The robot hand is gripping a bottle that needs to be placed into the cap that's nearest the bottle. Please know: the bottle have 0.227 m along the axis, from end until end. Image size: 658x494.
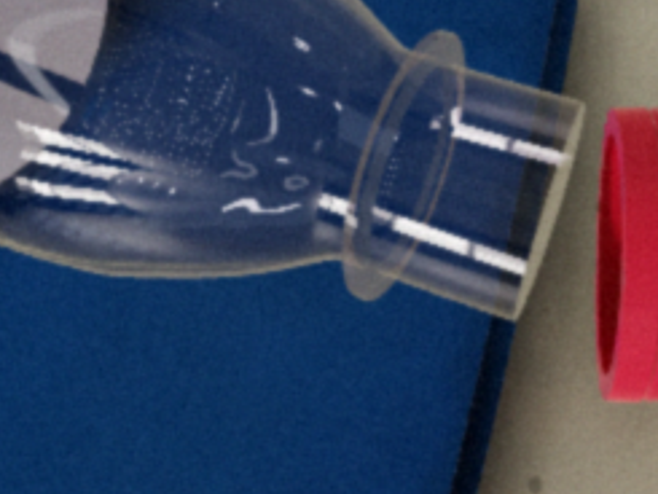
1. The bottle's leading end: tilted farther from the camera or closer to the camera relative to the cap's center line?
closer

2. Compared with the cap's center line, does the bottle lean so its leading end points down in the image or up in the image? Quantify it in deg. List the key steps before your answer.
Leading end at (551, 212)
50 mm back along its center line: (181, 89)
If it were straight, that would be at (143, 195)
The difference has a component of 110.8 px up in the image
At about 7.75 px/mm, that's 110.8 / 7.75 = 14.3 mm
Its tail end leans asin(14.3 / 50) = 17° that way, so its leading end points down in the image
Answer: 17° down
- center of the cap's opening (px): (608, 254)
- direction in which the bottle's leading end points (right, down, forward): [0.93, 0.28, -0.24]
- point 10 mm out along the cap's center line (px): (516, 252)
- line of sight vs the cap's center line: 84°
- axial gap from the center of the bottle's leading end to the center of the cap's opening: 6.2 mm
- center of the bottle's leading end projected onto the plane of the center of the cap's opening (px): (607, 213)
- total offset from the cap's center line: 4.7 mm
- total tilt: 17°
